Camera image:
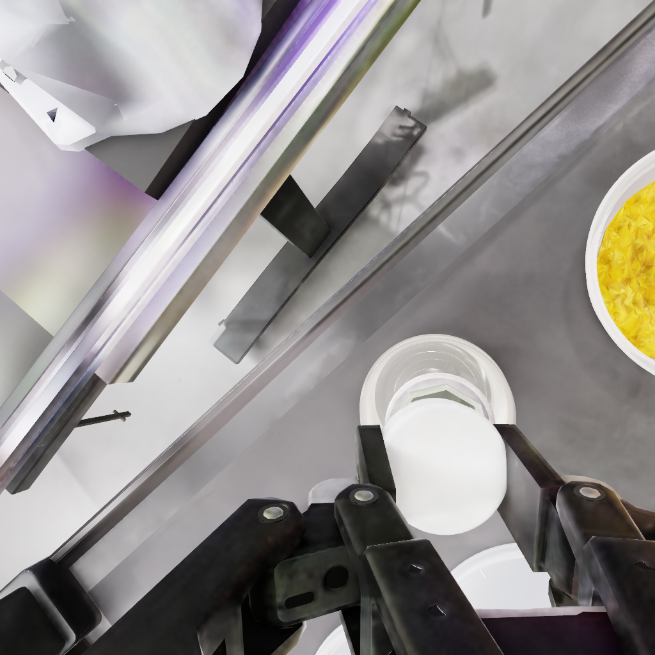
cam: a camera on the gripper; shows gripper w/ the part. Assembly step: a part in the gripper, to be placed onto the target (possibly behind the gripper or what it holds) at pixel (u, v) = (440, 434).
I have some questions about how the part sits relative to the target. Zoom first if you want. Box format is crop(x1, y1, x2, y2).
crop(300, 380, 530, 610)
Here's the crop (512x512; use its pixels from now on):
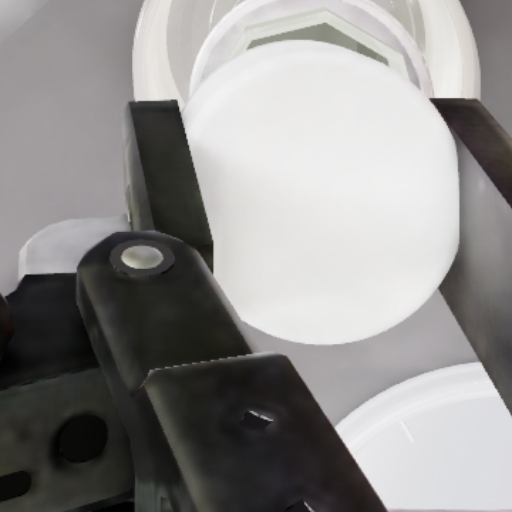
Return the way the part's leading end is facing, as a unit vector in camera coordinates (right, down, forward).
[0.01, 0.08, 1.00]
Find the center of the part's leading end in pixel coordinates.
x=301, y=176
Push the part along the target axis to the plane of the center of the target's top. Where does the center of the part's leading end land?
x=299, y=167
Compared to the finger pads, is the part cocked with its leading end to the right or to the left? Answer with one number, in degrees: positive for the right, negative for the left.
1
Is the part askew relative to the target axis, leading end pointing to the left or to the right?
left
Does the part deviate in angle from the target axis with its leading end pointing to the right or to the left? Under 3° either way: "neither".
left
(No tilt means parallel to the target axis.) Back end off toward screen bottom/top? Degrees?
Toward screen top, 2°
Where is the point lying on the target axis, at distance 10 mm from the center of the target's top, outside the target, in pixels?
x=315, y=132
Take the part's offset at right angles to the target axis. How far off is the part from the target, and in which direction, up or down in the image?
6.0 mm down
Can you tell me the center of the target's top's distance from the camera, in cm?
17.4 cm
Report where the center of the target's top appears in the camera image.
x=312, y=121
